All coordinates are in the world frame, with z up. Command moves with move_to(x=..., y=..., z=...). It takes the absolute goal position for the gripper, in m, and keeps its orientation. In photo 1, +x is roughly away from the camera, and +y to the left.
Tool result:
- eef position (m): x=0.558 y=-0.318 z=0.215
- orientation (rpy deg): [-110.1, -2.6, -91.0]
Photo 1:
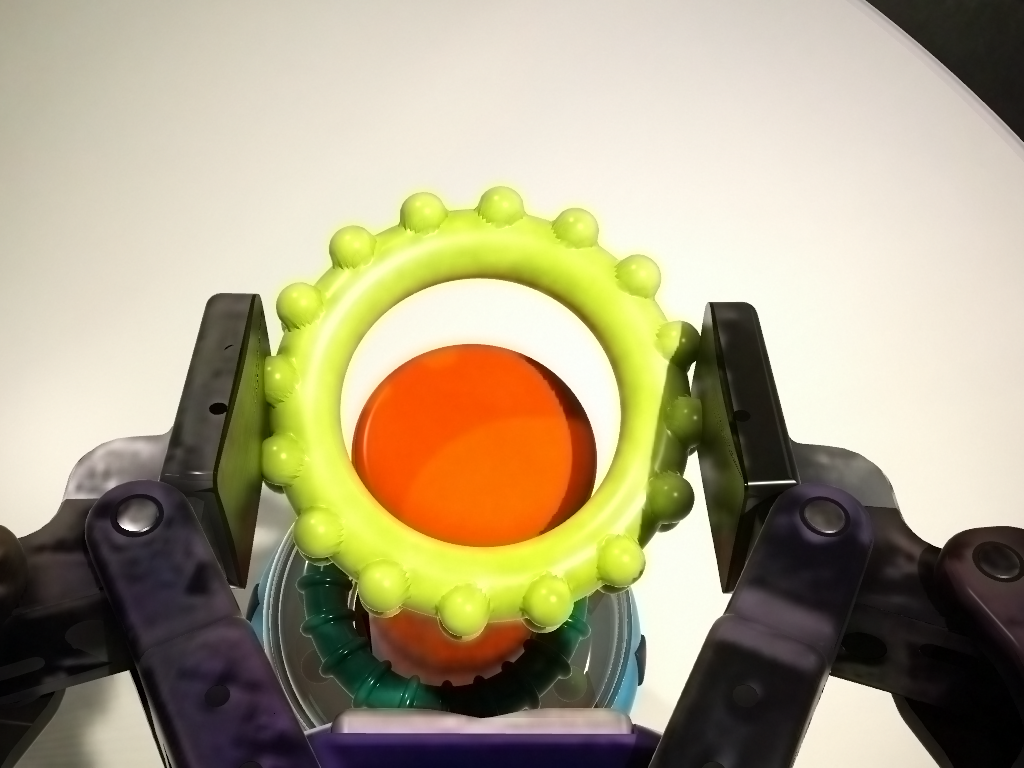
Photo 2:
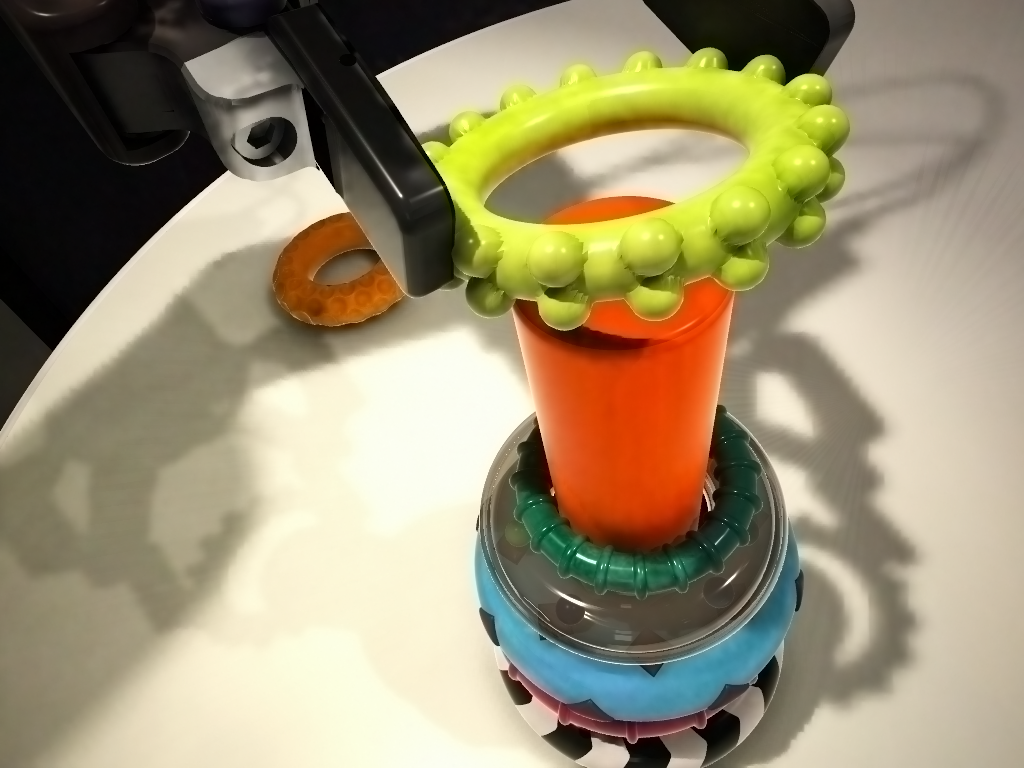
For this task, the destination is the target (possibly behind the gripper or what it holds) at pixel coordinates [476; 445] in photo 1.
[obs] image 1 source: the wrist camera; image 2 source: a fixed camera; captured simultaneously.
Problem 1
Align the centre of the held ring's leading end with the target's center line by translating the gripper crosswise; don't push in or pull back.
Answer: move_to(x=0.558, y=-0.318, z=0.215)

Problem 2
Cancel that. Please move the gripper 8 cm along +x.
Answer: move_to(x=0.638, y=-0.318, z=0.215)
